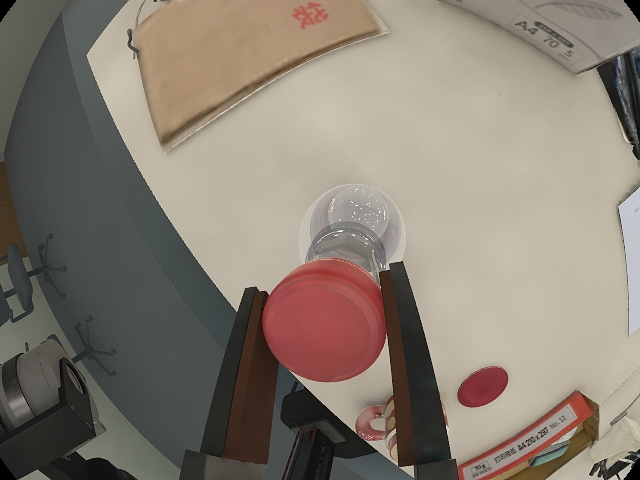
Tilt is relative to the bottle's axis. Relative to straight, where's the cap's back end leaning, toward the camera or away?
It's leaning toward the camera.

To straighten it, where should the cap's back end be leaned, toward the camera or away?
It should be leaned away from the camera.

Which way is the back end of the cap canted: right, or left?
It's canted left.

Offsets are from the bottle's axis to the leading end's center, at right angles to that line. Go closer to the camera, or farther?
Closer.

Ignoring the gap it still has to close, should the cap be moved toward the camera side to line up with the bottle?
Yes

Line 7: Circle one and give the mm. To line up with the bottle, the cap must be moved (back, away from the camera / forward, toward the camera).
Forward, toward the camera, 4 mm
